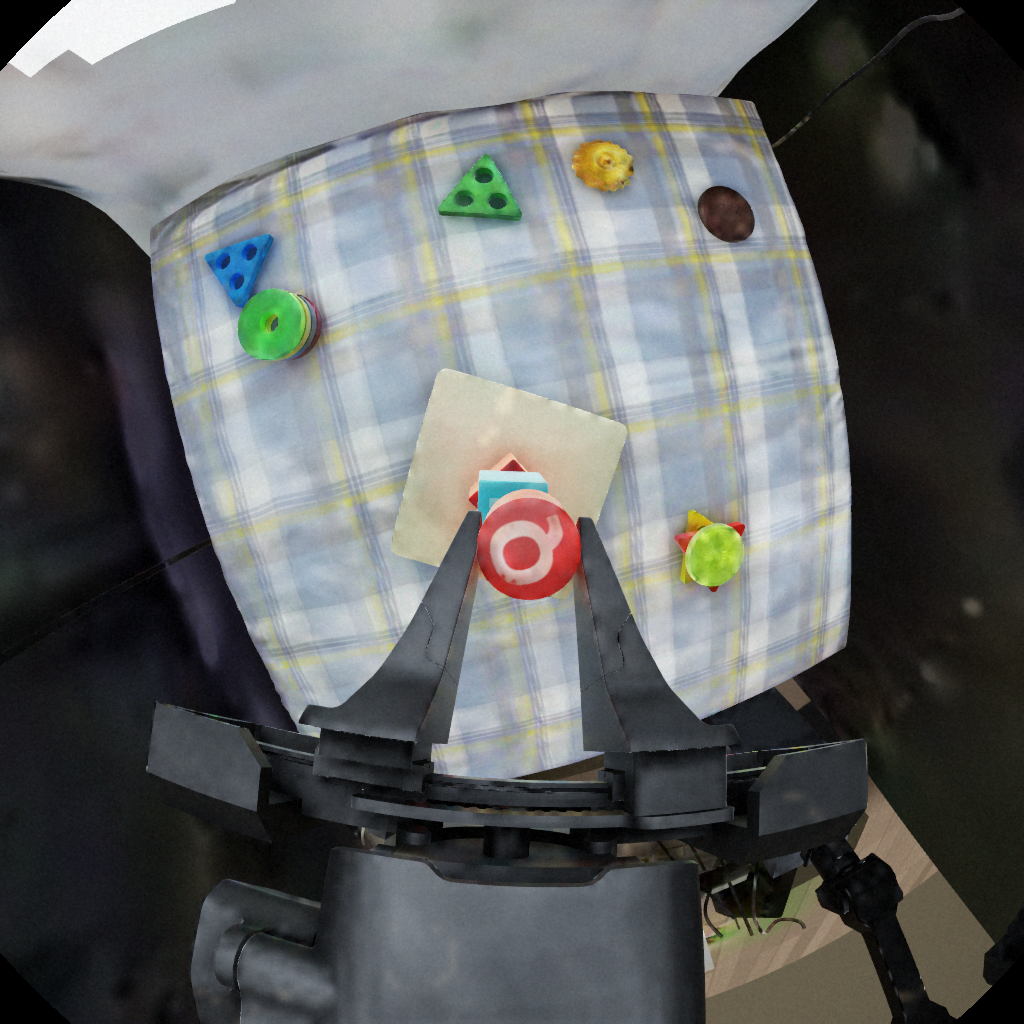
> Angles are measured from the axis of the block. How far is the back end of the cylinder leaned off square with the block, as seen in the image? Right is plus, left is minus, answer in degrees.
-4°
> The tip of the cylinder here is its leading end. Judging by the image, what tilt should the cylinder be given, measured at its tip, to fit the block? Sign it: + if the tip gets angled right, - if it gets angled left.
-4°
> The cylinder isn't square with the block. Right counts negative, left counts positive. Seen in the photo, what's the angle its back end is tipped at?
4°
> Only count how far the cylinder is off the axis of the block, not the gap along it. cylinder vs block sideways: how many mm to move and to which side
3 mm, left
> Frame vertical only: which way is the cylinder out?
Toward the top
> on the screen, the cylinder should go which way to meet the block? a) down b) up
a
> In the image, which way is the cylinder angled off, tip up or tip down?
Tip down
